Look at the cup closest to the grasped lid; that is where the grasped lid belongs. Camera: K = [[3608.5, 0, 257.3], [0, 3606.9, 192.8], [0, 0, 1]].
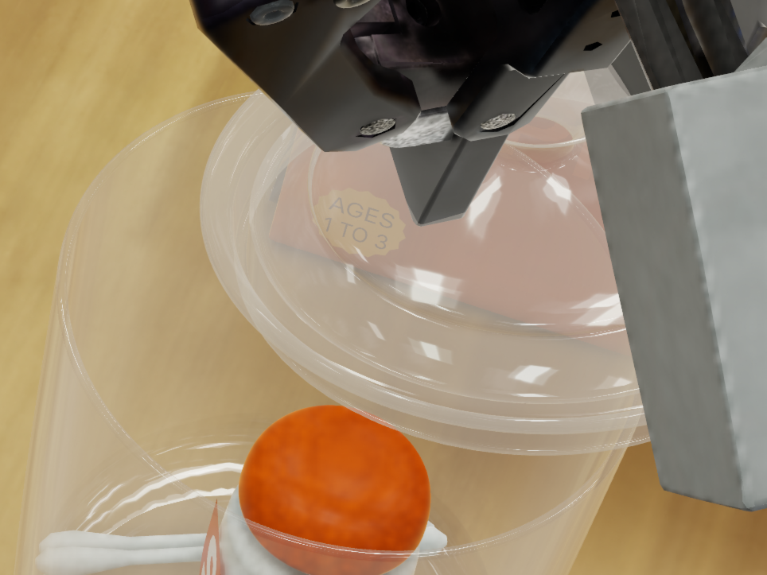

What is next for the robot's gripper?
Tilt the grasped lid's tail end 11° right and 7° towards the camera, pivoting on its lower end. Shift the grasped lid 20.6 mm left and 6.1 mm towards the camera. Then push it straight in.
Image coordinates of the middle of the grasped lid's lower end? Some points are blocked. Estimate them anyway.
(519, 262)
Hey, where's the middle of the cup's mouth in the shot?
(356, 310)
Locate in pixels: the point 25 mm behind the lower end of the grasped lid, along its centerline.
(531, 127)
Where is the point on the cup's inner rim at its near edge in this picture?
(279, 531)
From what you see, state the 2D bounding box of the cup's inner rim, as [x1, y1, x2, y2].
[68, 95, 636, 549]
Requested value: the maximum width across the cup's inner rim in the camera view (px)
580 px
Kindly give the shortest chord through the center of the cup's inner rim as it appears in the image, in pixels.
440 px
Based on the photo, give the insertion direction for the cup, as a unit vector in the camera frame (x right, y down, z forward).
[-0.17, 0.65, 0.74]
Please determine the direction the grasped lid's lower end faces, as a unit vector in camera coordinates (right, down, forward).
[-0.02, 0.78, 0.63]
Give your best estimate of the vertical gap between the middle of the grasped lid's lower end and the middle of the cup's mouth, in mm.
14.5 mm
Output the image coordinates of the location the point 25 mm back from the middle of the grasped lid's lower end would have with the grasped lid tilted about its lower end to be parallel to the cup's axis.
(559, 150)
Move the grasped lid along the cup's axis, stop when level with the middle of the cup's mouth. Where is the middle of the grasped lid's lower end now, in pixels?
(498, 324)
